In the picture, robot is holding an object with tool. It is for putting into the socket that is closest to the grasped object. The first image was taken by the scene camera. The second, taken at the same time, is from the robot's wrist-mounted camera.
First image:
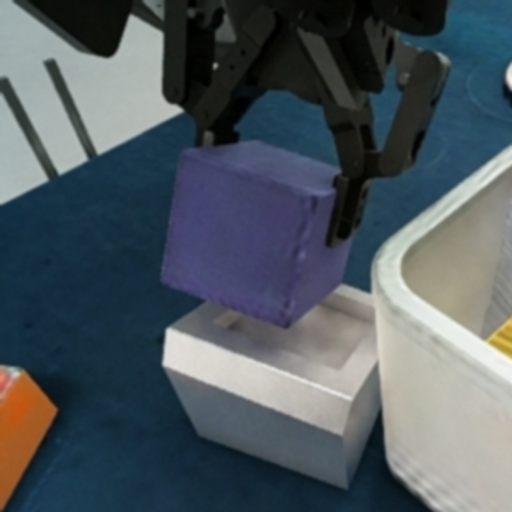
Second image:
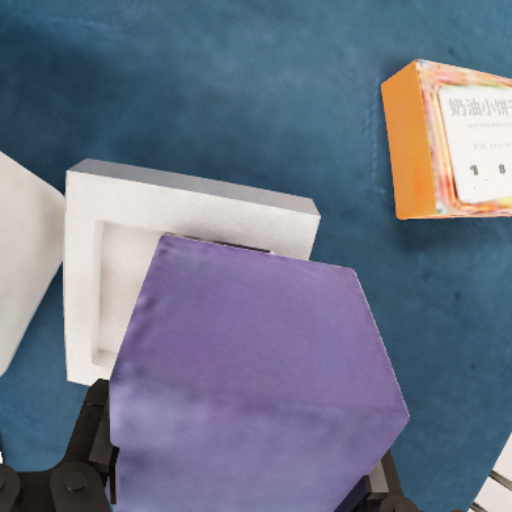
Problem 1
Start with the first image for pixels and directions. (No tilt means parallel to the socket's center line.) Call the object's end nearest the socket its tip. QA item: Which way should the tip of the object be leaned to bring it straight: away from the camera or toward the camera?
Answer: The tip should be leaned 4° away from the camera.

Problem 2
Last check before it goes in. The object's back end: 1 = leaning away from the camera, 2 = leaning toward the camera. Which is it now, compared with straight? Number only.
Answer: 1

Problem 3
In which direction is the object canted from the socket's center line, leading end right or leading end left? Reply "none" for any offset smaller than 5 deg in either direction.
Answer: none

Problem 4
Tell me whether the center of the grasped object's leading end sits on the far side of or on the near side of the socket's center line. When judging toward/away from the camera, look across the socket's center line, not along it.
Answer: far side

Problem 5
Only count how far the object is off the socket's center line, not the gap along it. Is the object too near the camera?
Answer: No

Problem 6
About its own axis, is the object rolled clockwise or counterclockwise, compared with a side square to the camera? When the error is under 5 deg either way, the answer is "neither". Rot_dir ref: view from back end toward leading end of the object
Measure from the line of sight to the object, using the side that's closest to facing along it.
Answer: clockwise
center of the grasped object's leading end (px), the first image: (258, 285)
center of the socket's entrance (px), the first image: (305, 315)
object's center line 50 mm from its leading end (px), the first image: (275, 200)
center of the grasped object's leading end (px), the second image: (240, 329)
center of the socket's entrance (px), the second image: (172, 315)
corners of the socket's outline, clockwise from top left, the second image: (94, 218), (276, 251), (239, 391), (91, 364)
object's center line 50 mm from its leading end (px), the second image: (239, 432)
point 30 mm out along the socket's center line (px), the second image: (160, 360)
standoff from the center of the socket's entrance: 11.3 mm
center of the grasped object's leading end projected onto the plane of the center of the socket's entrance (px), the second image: (240, 314)
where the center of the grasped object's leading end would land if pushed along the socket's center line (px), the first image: (255, 303)
